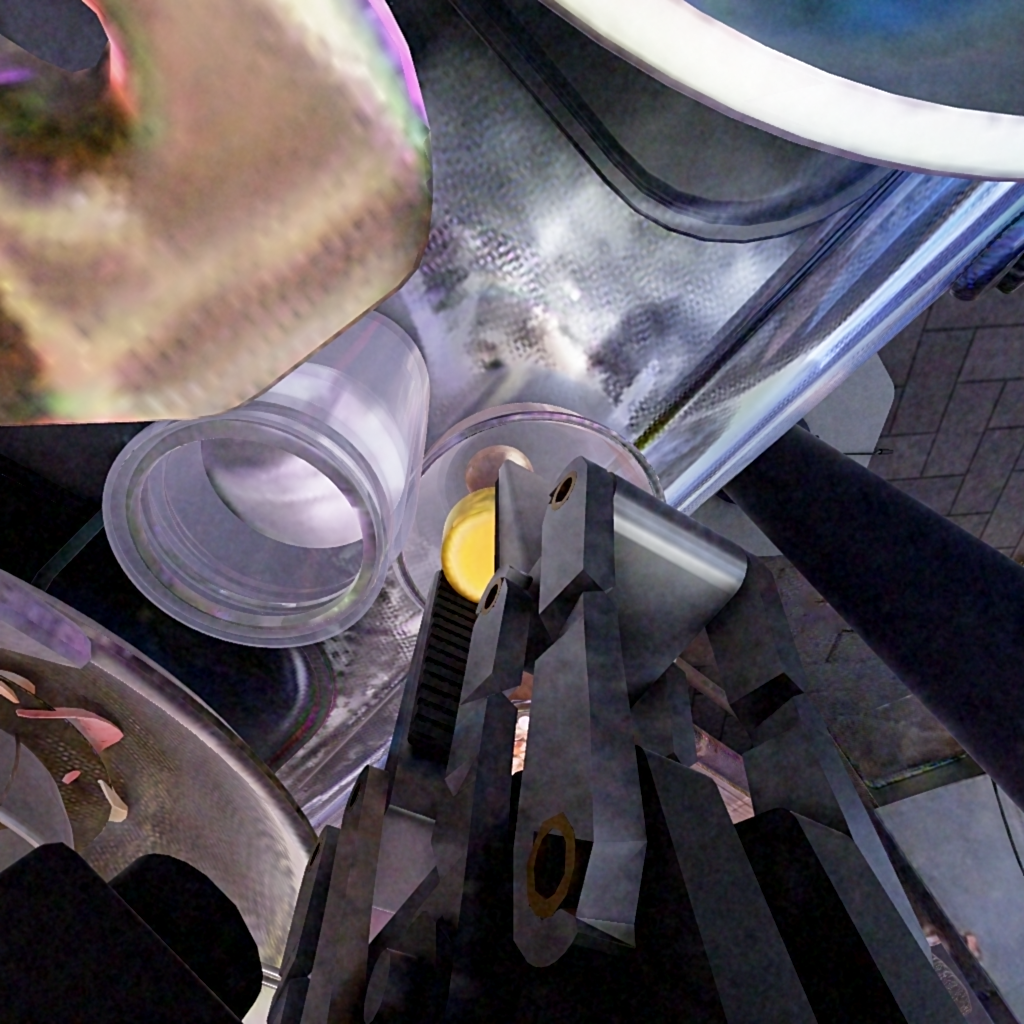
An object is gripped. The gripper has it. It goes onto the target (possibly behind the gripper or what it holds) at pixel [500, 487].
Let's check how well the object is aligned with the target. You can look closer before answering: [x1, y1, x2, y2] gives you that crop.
[350, 420, 560, 630]
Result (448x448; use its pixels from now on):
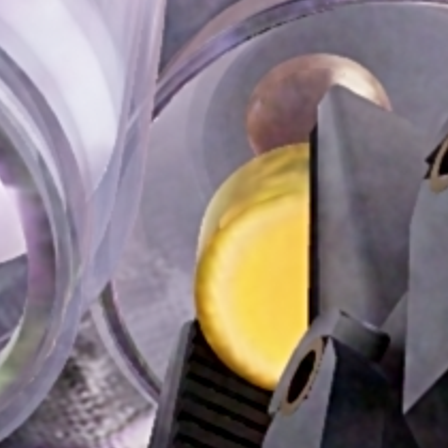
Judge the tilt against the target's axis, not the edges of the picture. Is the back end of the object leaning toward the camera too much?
Yes
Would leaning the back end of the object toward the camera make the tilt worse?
Yes
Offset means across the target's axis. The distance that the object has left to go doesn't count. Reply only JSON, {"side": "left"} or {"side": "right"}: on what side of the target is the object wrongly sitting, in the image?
{"side": "left"}
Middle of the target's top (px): (321, 143)
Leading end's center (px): (311, 245)
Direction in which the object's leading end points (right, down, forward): [-0.08, -0.44, 0.90]
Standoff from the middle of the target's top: 32 mm
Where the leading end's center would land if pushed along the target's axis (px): (303, 144)
